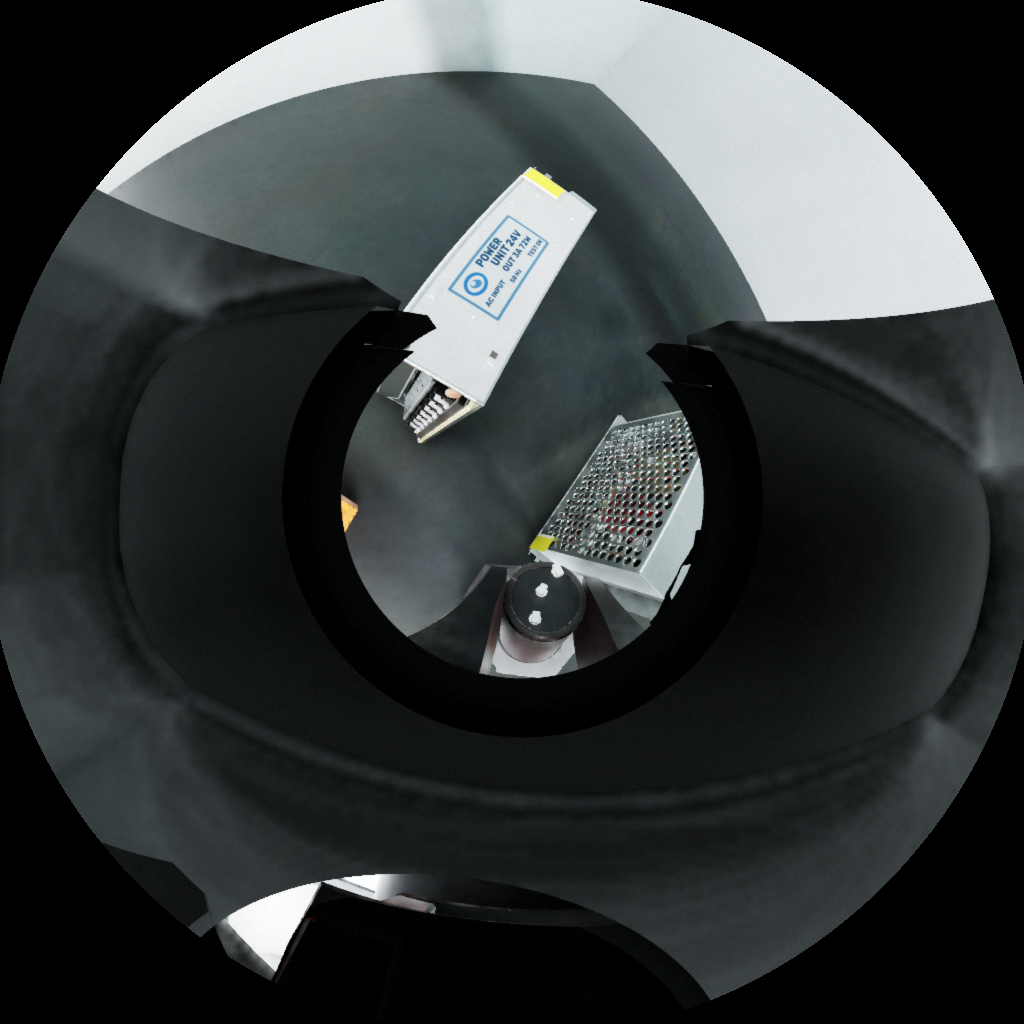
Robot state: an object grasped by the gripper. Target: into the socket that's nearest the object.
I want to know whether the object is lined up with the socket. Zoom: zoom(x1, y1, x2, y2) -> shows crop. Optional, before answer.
zoom(450, 550, 670, 770)
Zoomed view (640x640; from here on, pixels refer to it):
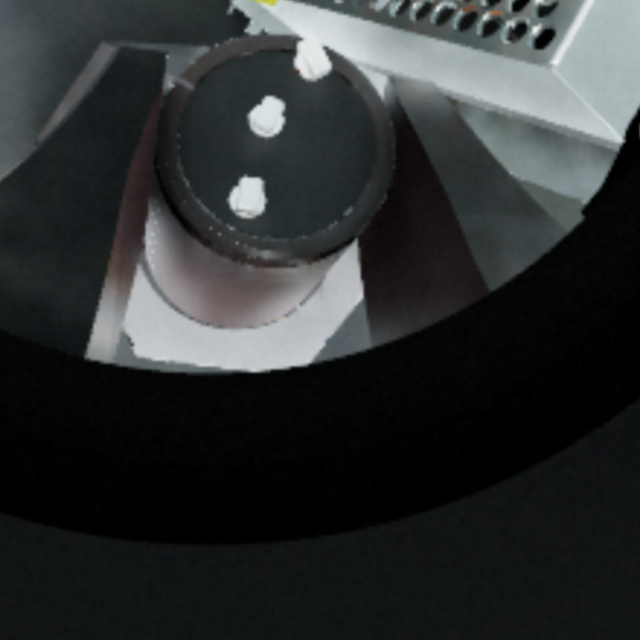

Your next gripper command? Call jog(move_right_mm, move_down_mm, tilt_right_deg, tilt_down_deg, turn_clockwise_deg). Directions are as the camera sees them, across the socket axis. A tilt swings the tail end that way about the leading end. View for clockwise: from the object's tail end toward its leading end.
jog(0.3, -0.2, -5, 25, 0)

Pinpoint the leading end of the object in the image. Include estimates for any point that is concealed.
(234, 242)

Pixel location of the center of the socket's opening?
(236, 233)

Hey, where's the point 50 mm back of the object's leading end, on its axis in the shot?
(278, 140)

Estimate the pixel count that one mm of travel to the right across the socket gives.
6.1

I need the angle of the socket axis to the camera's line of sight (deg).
11°

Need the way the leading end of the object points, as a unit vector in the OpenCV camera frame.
[-0.05, 0.54, 0.84]

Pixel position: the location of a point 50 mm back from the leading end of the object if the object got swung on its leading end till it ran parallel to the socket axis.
(239, 329)

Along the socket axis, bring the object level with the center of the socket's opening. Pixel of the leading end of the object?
(234, 234)

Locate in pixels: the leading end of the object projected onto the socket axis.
(236, 241)
